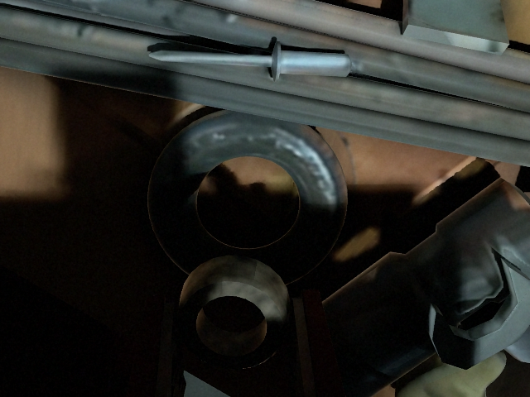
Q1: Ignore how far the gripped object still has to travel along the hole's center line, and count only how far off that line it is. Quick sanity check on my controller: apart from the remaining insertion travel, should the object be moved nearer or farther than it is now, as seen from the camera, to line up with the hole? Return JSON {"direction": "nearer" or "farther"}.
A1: {"direction": "nearer"}
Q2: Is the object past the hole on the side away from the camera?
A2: Yes
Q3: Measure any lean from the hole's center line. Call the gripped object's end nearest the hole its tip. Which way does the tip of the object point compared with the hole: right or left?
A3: Right
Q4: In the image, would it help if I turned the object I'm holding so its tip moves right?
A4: No
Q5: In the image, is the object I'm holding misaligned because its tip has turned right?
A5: Yes
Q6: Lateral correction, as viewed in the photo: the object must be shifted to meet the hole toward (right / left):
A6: Right
